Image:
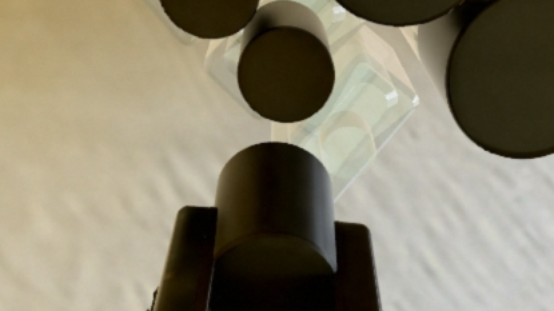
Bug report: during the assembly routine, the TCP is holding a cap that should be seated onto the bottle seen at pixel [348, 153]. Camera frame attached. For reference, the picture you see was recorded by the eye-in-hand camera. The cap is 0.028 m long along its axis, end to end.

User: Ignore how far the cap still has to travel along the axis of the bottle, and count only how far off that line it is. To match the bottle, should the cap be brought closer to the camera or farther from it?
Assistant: Farther
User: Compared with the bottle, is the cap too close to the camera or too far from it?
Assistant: Too close
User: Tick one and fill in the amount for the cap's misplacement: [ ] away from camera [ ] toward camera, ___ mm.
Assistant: Toward camera, 12.9 mm
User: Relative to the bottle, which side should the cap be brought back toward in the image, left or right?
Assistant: Right
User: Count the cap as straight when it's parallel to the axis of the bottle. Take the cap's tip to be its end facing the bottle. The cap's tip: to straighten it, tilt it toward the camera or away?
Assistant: Away, by 7°.
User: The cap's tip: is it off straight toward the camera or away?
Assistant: Toward, by 7°.
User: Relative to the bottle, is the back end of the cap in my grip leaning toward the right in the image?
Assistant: No
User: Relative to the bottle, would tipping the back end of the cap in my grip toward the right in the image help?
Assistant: Yes
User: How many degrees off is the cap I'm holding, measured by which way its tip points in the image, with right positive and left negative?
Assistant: 2°
